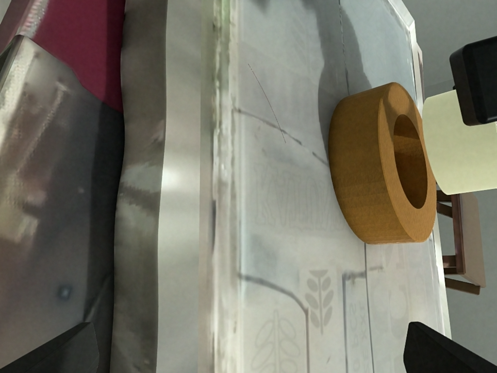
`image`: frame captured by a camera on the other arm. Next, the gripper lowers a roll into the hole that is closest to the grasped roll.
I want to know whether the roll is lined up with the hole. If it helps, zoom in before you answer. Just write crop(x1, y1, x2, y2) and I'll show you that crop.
crop(287, 50, 497, 260)
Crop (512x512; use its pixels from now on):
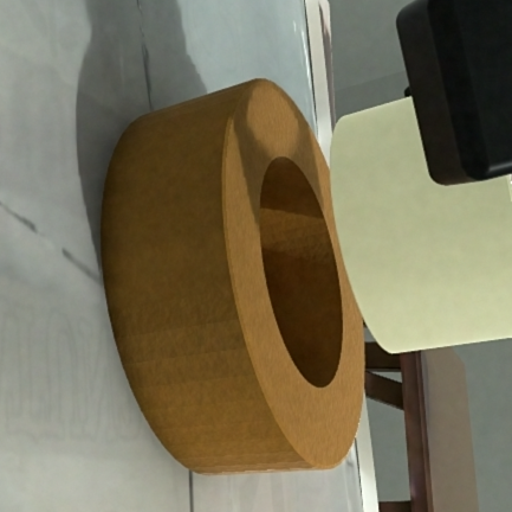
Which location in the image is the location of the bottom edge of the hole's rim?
(326, 386)
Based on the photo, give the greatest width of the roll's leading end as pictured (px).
242 px
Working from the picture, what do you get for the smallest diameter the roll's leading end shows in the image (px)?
61 px
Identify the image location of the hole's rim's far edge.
(336, 264)
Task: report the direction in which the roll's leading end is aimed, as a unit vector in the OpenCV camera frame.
[-0.75, 0.16, 0.64]
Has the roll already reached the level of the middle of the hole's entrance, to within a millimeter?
no
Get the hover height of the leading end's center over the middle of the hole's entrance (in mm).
24.8 mm
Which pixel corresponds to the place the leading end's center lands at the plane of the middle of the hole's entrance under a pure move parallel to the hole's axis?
(299, 248)
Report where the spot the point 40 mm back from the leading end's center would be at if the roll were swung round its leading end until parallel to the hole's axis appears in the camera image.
(502, 208)
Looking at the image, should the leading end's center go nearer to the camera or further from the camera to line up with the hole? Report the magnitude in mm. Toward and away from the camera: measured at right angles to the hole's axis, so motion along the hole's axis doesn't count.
further, 1.1 mm
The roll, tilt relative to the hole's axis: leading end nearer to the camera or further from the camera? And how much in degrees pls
0 degrees
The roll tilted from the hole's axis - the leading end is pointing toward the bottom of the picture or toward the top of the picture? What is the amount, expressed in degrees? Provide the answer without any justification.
down, 1 degree
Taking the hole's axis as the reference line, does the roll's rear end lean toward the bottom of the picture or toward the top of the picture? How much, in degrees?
up, 1 degree
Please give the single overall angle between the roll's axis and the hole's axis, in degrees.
1 degree
